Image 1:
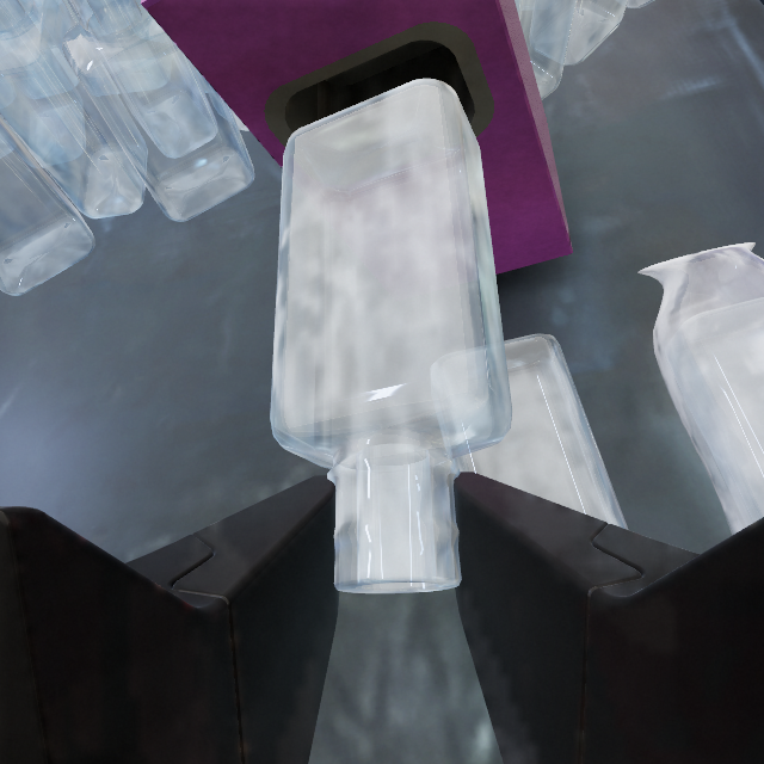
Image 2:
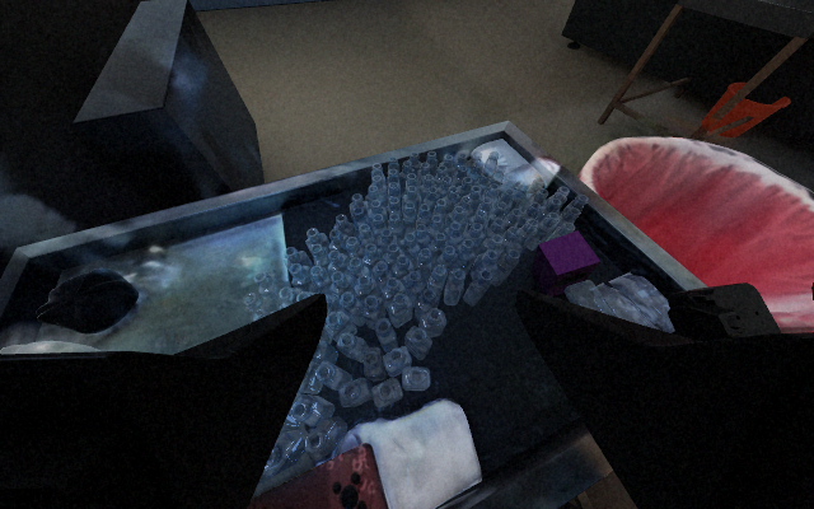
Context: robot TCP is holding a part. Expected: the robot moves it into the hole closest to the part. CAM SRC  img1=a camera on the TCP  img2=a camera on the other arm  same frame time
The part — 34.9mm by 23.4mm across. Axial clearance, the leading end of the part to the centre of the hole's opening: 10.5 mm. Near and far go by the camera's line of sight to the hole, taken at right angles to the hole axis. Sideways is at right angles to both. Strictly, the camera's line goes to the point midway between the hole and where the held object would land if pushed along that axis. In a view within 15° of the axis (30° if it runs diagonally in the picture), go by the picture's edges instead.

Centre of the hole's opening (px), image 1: (380, 115)
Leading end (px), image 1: (381, 142)
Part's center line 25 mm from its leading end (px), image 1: (385, 250)
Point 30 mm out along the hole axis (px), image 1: (386, 235)
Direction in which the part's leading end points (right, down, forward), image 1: [-0.03, -0.91, 0.41]
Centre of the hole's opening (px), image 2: (571, 279)
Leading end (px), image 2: (576, 285)
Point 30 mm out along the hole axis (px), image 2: (583, 298)
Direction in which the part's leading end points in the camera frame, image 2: [-0.20, -0.83, 0.53]
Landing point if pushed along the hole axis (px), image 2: (572, 278)
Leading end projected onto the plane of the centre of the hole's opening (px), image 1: (379, 103)

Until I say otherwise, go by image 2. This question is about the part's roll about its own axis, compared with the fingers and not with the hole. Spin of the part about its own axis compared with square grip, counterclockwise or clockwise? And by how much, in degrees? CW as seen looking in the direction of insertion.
Counterclockwise, 25°

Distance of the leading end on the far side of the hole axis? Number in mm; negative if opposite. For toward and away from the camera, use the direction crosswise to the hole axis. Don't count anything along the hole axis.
-2.2

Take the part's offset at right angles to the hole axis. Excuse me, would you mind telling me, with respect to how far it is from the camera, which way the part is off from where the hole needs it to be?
Too near the camera

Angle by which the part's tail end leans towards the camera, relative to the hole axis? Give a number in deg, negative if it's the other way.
1

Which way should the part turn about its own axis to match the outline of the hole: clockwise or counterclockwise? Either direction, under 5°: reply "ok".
ok

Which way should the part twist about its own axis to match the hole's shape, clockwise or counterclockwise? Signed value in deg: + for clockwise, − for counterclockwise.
1

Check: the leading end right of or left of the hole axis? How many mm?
Right, 2.1 mm

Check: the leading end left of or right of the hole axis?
Right
